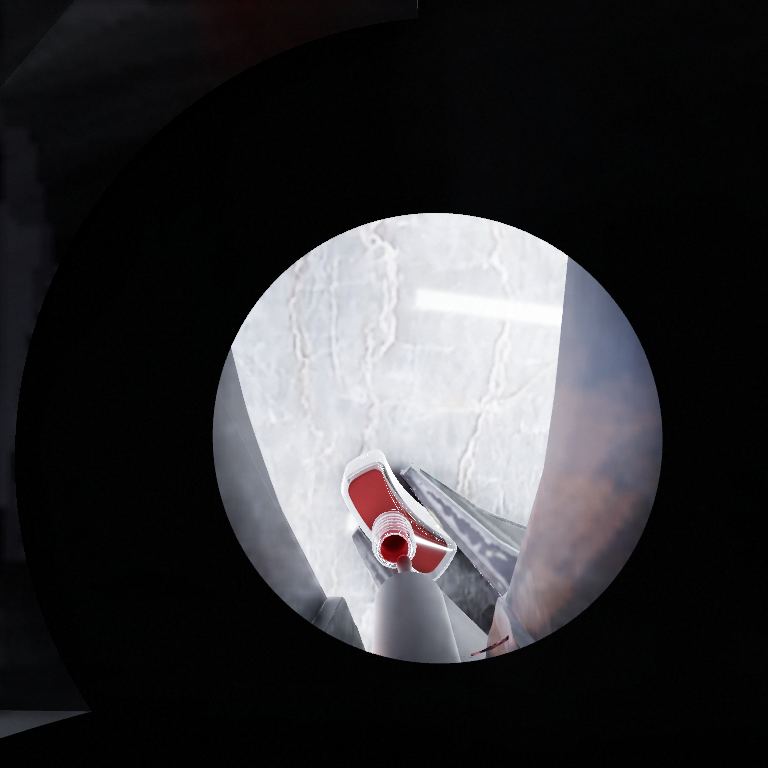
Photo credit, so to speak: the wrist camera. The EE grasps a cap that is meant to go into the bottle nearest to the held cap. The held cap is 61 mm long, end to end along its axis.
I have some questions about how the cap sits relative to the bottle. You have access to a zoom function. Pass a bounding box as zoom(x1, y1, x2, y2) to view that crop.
zoom(340, 530, 450, 640)
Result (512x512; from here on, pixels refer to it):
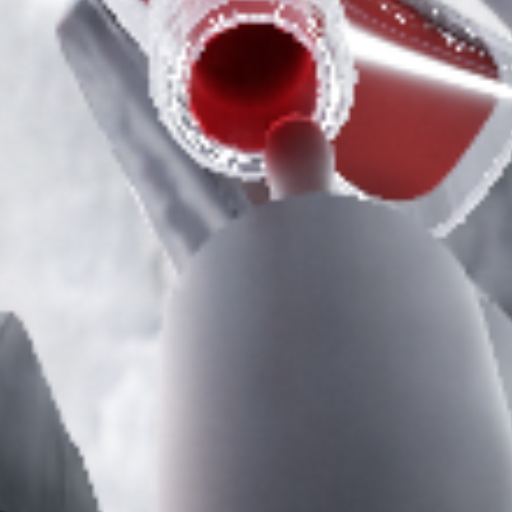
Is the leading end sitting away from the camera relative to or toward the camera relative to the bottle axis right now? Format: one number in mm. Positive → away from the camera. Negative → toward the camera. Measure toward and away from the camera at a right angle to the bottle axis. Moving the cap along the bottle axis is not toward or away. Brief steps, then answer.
Leading end at [296, 143], bottle at [253, 87]
Gap along the axis ≈ 1.2 mm
Pushed straight in, it lands at [295, 134]
Its miss has a component of 50.7 px away from the camera
Scale that way ≈ 17.11 px/mm
Offset = 50.7 / 17.11 = 3.0 mm
=> 3.0
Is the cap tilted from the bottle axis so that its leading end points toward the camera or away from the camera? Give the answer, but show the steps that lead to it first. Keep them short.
Leading end at [296, 143]
30 mm back along its center line: [325, 408]
If it were straight, that would be at [323, 428]
The difference has a component of 20.2 px toward the camera
At about 22.29 px/mm, that's 20.2 / 22.29 = 0.9 mm
Its back end leans asin(0.9 / 30) = 2° that way, so its leading end points away from the camera
=> Away
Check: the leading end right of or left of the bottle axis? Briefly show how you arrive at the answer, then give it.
Leading end at [296, 143], bottle at [253, 87]
Gap along the axis ≈ 1.2 mm
Pushed straight in, it lands at [295, 134]
Its miss has a component of 38.5 px right
Scale that way ≈ 17.47 px/mm
Offset = 38.5 / 17.47 = 2.2 mm
=> Right
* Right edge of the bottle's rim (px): [317, 82]
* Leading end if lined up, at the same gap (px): [254, 95]
